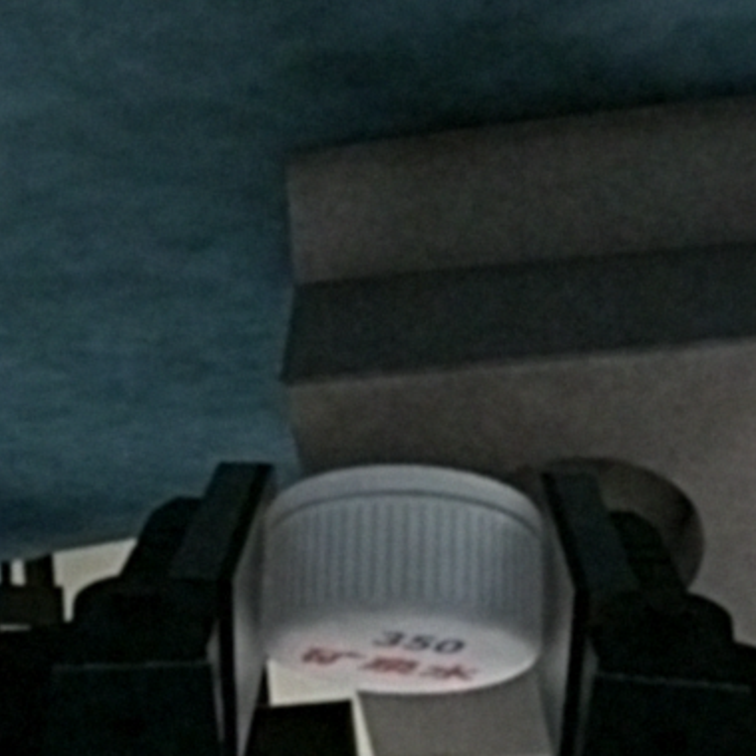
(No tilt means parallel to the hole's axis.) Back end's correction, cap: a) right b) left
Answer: a
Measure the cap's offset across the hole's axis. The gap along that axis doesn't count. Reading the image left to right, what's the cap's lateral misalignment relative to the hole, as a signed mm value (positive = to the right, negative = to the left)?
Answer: -21.5 mm
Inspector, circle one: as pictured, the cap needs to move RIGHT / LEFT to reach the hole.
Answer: Right
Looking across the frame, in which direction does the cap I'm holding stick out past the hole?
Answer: To the left.
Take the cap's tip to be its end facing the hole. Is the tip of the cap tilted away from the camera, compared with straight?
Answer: No
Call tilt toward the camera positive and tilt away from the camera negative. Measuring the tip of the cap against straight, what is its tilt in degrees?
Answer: +23°
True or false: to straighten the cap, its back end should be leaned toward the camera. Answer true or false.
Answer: true
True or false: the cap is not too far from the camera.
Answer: True
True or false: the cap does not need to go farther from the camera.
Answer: False
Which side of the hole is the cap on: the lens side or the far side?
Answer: the lens side
